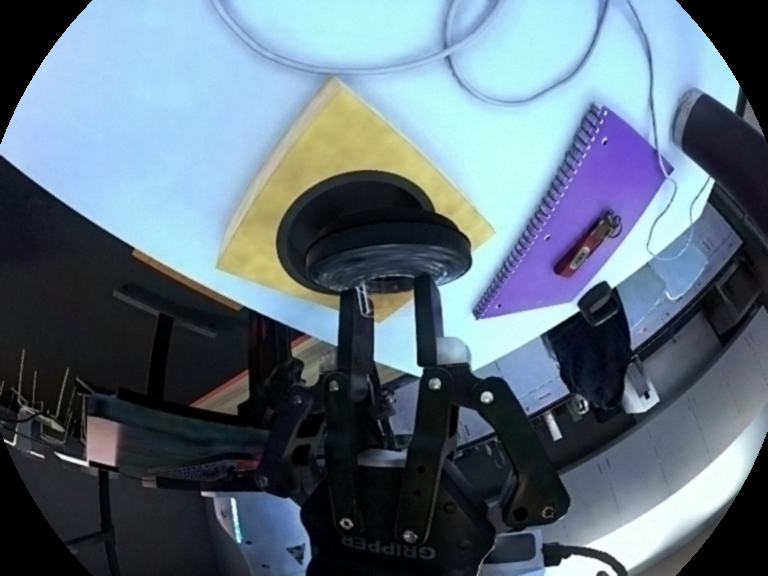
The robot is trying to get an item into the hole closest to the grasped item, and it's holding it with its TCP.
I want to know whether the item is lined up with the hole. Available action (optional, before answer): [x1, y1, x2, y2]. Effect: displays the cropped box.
[150, 40, 520, 410]
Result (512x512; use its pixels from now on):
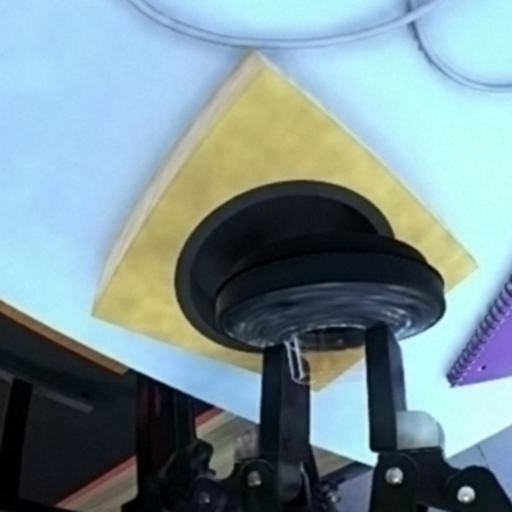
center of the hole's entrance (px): [289, 282]
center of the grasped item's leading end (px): [329, 282]
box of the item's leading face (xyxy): [228, 231, 428, 315]
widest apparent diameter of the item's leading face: 200 px
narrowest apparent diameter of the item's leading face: 82 px
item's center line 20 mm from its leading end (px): [333, 338]
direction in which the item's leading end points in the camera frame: [-0.06, -0.97, 0.25]
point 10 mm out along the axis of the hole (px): [294, 300]
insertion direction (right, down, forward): [-0.25, -0.76, 0.60]
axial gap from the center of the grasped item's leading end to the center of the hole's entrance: 16 mm
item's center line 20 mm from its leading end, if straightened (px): [345, 325]
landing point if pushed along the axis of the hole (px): [318, 255]

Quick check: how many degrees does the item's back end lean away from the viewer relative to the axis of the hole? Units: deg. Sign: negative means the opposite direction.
+21

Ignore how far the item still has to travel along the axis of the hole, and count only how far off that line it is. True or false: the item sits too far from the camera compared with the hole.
False

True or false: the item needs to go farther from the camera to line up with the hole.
True

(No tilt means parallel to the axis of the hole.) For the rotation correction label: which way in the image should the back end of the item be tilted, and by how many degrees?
Right, 14°

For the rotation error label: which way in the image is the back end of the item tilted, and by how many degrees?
Left, 14°
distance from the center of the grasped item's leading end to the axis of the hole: 16 mm
